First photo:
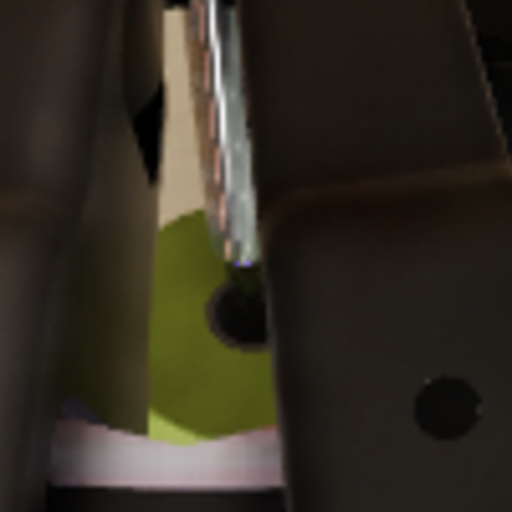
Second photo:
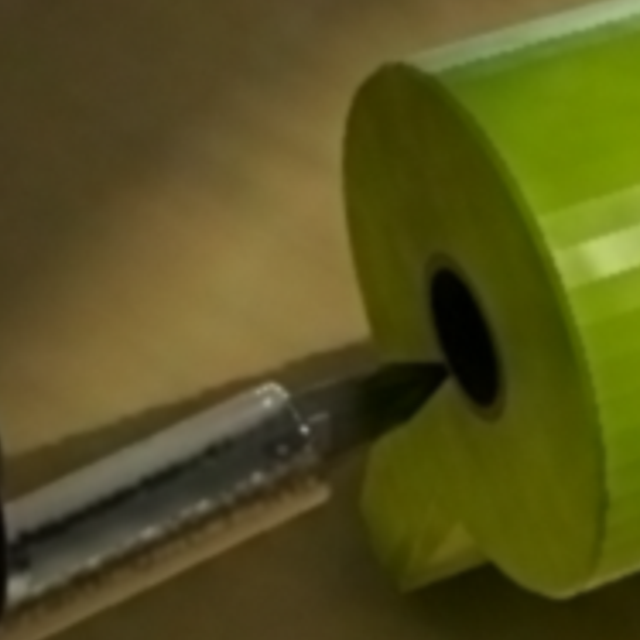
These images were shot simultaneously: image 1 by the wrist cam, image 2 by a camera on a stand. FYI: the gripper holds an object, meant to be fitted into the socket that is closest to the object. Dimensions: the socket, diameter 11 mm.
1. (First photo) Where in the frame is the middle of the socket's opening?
(254,311)
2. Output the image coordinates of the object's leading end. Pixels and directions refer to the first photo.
(251,293)
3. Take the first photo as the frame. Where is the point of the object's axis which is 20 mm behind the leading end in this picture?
(242,201)
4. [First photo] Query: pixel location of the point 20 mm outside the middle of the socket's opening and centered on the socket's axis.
(250,239)
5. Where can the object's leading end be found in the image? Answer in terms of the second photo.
(446,369)
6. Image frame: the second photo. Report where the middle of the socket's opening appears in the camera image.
(464,337)
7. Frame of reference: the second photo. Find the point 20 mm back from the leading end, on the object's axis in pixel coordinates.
(207,484)
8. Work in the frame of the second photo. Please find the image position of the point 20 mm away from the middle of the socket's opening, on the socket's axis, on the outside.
(216,420)
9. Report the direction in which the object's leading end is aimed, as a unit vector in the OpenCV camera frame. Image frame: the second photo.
[0.82, -0.45, 0.35]
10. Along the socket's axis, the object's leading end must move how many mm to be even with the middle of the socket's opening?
1.7 mm
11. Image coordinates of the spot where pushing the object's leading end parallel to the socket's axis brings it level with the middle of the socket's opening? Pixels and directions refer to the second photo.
(466,362)
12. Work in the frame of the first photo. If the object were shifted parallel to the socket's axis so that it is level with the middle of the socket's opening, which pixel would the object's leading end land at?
(251,299)
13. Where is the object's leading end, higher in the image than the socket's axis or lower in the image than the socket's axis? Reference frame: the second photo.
lower
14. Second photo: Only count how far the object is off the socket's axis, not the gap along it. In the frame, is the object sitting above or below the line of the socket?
Below
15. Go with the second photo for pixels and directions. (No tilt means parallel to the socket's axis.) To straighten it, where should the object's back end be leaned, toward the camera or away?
It should be leaned toward the camera.
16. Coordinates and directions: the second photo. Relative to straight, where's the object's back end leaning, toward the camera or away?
It's leaning away from the camera.
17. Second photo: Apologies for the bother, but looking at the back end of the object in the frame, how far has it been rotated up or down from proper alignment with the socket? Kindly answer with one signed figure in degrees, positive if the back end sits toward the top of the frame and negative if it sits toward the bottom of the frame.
-7°
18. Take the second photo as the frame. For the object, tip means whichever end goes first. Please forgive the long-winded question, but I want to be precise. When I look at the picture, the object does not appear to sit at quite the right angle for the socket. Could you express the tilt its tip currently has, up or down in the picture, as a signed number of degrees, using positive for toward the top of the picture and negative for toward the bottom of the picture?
+7°
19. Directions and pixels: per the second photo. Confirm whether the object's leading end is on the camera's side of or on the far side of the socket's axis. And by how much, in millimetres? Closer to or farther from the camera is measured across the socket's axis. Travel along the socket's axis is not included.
1.2 mm to the far side
